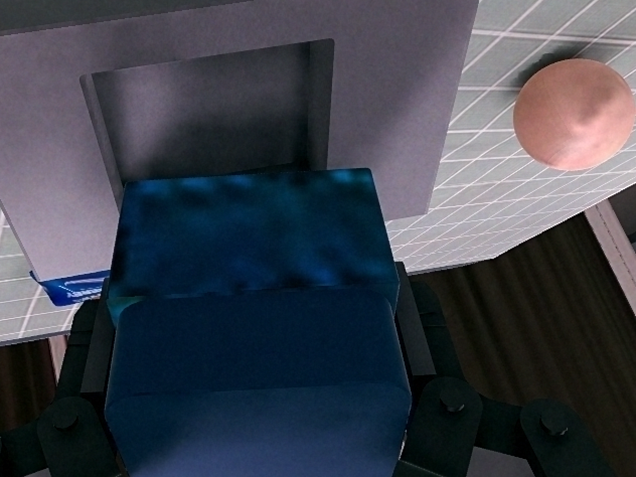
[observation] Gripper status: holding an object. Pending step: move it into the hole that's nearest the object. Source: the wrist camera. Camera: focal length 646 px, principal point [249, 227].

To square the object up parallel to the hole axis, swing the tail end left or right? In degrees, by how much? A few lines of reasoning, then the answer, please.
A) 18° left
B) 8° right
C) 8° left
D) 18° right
Leading end at [253, 258]
50 mm back along its center line: [260, 416]
If it were straight, that would be at [292, 421]
The difference has a component of 30.3 px left
At about 4.27 px/mm, that's 30.3 / 4.27 = 7.1 mm
Its tail end leans asin(7.1 / 50) = 8° that way, so its leading end points right
Answer: B
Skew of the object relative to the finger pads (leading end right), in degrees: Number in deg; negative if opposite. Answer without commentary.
0
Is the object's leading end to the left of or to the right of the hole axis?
Right
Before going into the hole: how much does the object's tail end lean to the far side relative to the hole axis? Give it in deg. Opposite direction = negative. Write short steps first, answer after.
If it were straight, the object would be seen about 53° from end-on
It's seen about 47° from end-on
Its tail end leans 53 - 47 = 6° to the near side, so its leading end points to the far side
Answer: -6
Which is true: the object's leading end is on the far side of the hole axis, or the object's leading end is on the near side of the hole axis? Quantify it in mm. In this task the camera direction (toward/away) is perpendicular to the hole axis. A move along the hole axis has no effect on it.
Far side, 22.4 mm
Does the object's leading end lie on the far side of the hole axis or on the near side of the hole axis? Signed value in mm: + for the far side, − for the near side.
+22.4
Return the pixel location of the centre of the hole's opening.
[219, 152]
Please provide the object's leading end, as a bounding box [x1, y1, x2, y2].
[123, 166, 371, 330]
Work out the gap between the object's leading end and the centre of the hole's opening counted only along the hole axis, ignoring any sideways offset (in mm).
22.4 mm
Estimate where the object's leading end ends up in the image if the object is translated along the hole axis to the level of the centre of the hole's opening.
[239, 202]
